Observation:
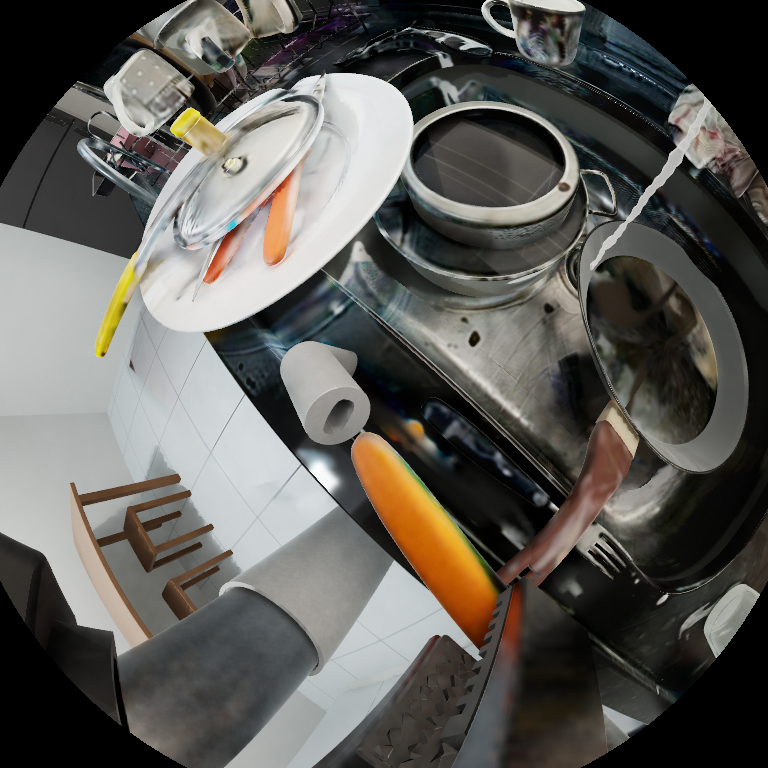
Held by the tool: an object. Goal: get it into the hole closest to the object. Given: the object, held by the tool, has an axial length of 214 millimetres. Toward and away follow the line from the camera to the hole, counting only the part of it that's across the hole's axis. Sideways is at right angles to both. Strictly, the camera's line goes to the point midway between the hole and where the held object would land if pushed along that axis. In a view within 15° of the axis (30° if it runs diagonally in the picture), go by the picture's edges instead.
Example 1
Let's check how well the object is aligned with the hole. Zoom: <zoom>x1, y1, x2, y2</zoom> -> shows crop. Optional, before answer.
<zoom>220, 310, 520, 610</zoom>
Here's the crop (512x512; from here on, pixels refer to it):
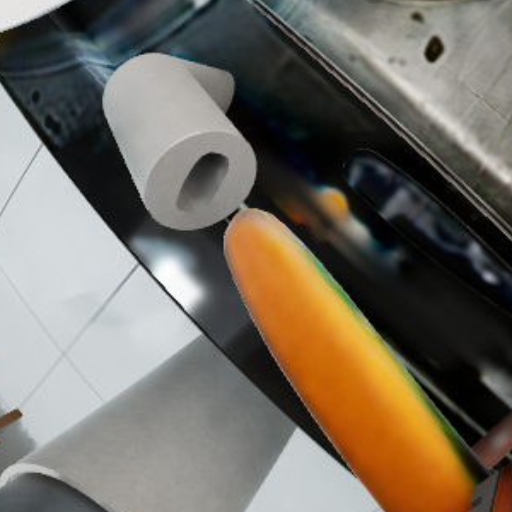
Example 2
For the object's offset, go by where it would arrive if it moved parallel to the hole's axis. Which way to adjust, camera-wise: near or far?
Far.
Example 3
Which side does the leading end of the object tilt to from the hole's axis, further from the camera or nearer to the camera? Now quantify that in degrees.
Further, 1 deg
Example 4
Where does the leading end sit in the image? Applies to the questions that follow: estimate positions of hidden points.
(240, 223)
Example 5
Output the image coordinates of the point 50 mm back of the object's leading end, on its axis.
(383, 424)
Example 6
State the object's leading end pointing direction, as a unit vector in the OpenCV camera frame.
[-0.47, -0.49, 0.74]
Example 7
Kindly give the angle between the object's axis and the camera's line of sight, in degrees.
48 deg
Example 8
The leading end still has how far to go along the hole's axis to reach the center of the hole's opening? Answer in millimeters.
22 mm
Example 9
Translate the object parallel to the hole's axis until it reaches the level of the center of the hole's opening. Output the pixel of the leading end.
(200, 164)
